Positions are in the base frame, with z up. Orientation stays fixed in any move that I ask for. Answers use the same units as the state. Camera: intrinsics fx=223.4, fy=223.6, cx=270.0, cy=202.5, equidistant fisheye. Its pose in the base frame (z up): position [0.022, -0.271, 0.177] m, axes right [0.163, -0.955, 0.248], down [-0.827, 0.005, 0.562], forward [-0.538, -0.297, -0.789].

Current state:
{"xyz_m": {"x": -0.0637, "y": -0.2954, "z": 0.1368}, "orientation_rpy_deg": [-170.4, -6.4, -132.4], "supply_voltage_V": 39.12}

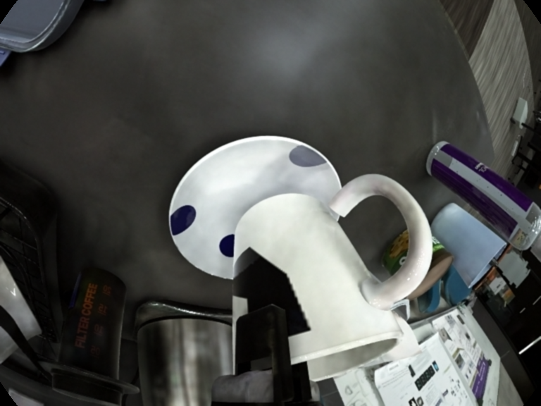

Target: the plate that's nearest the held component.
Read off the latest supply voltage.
39.12 V
